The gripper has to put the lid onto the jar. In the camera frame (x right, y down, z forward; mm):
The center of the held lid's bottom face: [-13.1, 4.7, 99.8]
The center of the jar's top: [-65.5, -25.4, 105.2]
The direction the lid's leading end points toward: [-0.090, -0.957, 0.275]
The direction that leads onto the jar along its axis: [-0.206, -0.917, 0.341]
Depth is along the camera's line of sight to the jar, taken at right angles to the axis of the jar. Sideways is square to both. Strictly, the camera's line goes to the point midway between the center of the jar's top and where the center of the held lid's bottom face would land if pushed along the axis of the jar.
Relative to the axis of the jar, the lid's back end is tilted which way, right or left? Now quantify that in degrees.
left, 5 degrees

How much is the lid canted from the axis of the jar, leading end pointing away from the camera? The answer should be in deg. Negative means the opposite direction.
-6

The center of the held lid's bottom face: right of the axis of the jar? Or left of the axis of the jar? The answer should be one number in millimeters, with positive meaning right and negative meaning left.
+44.6
